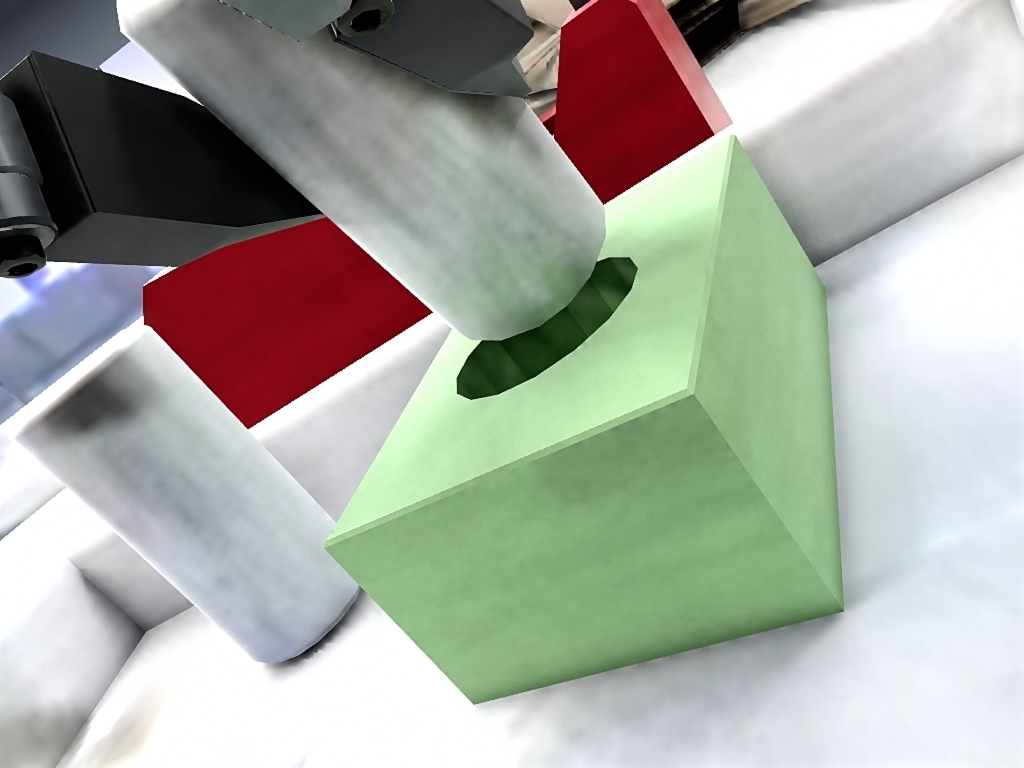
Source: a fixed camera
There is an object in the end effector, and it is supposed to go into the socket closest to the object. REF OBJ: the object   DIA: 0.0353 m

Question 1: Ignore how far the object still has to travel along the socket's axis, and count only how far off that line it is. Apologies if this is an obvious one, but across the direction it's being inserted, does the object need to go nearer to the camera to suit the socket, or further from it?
nearer
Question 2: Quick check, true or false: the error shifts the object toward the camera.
False
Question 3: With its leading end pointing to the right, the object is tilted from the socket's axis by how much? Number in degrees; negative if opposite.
+5
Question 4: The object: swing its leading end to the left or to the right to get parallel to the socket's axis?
left
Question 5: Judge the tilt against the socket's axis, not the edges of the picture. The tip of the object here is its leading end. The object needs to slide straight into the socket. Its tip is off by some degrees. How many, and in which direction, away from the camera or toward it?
24 degrees, away from the camera.
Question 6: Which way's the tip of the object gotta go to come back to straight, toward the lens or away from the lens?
Toward
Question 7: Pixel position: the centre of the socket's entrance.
[543, 325]
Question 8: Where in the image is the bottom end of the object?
[526, 264]
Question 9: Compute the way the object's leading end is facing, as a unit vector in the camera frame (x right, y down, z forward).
[0.54, 0.49, 0.69]
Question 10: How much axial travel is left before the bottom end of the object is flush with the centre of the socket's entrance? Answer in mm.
7.4 mm
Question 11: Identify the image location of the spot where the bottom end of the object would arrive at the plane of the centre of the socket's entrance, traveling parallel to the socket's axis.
[548, 295]
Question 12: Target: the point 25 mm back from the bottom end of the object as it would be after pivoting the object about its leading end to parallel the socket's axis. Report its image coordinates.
[444, 152]
